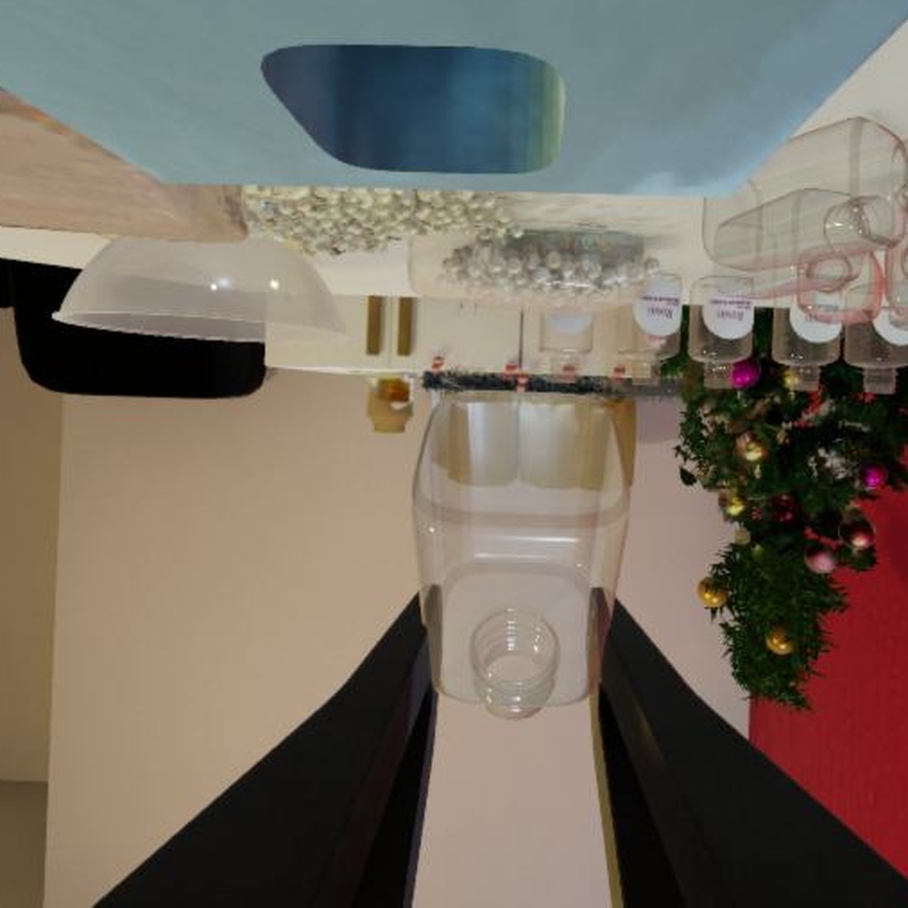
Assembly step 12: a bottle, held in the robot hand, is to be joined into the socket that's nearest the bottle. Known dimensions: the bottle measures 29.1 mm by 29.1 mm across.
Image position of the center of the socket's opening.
[428, 123]
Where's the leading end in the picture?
[522, 441]
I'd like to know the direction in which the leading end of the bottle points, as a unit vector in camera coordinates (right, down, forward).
[0.03, -0.83, -0.56]
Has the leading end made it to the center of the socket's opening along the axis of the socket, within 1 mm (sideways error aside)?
no
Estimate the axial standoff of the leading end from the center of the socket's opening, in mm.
37.6
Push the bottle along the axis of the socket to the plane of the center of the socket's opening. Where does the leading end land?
[531, 167]
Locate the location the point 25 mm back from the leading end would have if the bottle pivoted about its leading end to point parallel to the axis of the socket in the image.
[516, 624]
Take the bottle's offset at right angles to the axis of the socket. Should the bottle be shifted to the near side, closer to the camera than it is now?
Yes
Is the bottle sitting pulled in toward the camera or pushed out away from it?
Pushed out away from the camera, 11.7 mm.
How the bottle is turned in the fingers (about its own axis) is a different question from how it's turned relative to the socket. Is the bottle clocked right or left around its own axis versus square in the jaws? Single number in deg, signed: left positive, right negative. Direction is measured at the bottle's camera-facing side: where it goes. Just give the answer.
1
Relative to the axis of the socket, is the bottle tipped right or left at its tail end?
right
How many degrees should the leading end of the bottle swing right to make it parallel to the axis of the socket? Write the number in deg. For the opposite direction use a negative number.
2
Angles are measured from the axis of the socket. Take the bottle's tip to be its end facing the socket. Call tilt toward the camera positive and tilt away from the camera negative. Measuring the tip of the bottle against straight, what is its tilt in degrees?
+34°
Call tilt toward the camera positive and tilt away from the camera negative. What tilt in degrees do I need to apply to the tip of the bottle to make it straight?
-34°
